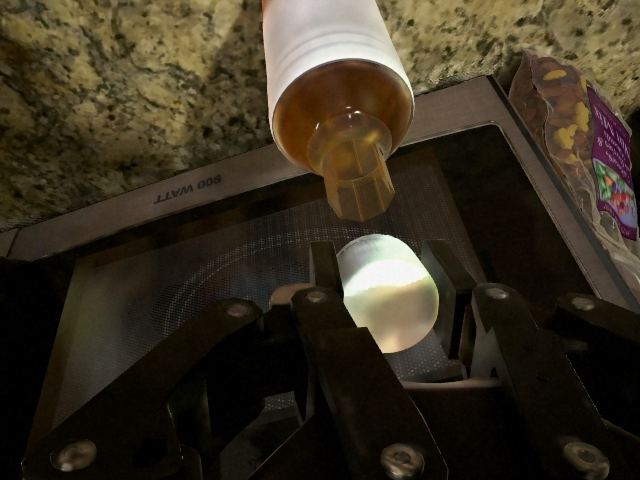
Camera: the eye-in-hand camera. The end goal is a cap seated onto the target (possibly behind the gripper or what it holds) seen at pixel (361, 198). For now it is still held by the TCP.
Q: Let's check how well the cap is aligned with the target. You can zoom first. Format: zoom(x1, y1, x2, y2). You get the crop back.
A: zoom(170, 90, 470, 390)
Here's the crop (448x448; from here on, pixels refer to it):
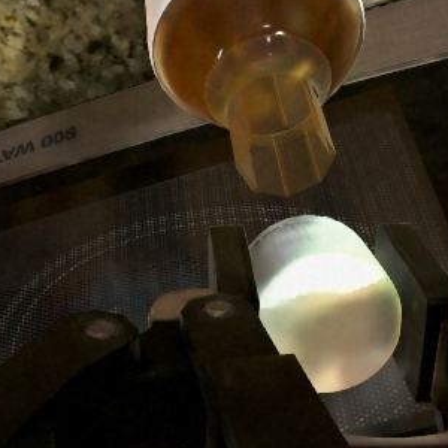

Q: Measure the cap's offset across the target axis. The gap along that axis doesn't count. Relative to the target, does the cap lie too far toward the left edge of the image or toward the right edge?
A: It lies too far toward the left edge.

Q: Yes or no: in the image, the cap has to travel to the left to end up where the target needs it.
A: No

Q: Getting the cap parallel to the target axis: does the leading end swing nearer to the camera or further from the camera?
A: Nearer

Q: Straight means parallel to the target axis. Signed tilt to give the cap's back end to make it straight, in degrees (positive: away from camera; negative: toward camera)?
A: +27°
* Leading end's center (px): [305, 280]
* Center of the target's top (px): [286, 161]
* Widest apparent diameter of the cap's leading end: 138 px
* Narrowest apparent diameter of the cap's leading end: 126 px
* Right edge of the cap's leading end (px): [373, 262]
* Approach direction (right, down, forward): [-0.11, -0.73, 0.68]
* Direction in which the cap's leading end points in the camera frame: [-0.06, -0.34, 0.94]
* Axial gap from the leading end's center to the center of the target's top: 38 mm
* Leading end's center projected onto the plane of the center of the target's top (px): [278, 163]
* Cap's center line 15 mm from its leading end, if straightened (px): [319, 337]
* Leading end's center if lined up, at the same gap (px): [315, 278]
